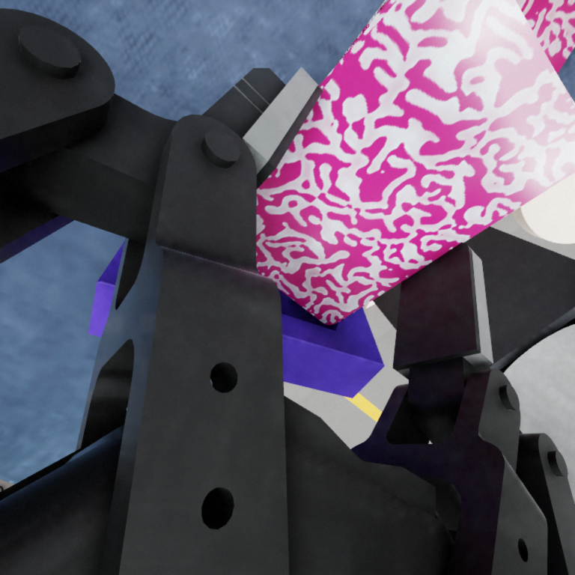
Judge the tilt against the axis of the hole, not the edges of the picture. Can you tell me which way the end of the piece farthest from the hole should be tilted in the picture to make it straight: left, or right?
Left
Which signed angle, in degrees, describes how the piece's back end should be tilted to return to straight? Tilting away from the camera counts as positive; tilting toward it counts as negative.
+3°
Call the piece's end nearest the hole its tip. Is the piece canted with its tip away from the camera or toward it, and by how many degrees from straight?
Tip away from the camera, 3°
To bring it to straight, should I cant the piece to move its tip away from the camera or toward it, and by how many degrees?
Tip toward the camera, 3°
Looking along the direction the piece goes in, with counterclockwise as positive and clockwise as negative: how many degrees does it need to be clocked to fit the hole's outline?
8°
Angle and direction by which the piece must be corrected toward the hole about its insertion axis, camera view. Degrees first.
8° counterclockwise
